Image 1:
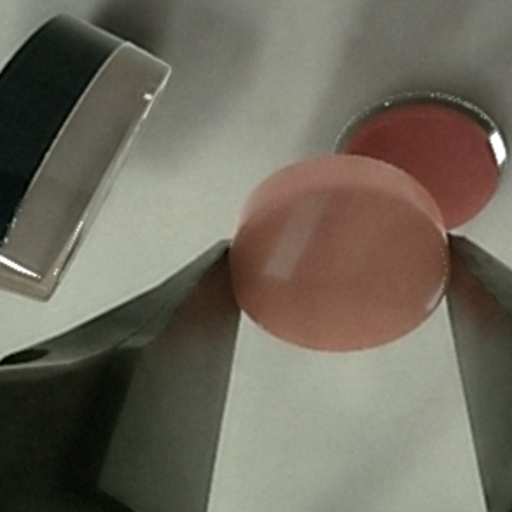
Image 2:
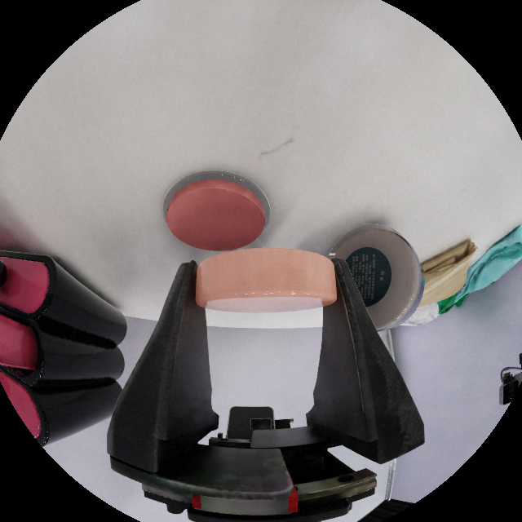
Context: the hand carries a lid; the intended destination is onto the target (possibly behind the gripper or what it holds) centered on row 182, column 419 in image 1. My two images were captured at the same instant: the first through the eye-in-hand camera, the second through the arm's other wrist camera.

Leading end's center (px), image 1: [340, 244]
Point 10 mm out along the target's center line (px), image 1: [421, 205]
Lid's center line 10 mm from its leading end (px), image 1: [340, 269]
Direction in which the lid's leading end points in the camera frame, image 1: [-0.03, -0.53, 0.85]
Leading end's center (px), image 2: [265, 274]
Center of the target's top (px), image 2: [214, 226]
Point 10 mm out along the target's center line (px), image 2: [213, 243]
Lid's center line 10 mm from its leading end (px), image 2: [266, 298]
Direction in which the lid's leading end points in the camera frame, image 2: [-0.01, -0.94, 0.34]
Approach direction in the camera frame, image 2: [-0.05, -0.88, 0.47]
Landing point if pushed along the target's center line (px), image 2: [262, 224]
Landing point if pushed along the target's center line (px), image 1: [344, 180]

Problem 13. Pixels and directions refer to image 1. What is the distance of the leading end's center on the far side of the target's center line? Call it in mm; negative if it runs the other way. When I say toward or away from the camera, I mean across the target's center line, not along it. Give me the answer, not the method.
-1.5

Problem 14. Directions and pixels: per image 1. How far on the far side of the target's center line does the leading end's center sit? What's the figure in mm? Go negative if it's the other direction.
-1.5

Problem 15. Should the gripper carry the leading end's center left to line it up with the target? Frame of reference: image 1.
No

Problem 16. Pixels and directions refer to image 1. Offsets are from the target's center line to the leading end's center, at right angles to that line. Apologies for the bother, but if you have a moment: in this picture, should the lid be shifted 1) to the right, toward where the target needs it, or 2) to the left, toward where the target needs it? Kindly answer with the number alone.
1

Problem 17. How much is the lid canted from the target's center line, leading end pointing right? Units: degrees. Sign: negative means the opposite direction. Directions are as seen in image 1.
-3

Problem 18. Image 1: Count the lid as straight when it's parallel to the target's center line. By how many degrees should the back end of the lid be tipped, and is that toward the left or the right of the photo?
3°, toward the left.

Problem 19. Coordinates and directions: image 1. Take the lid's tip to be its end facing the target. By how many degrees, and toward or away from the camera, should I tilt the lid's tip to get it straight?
8 degrees, toward the camera.

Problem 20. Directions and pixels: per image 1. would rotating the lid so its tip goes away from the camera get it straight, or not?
no
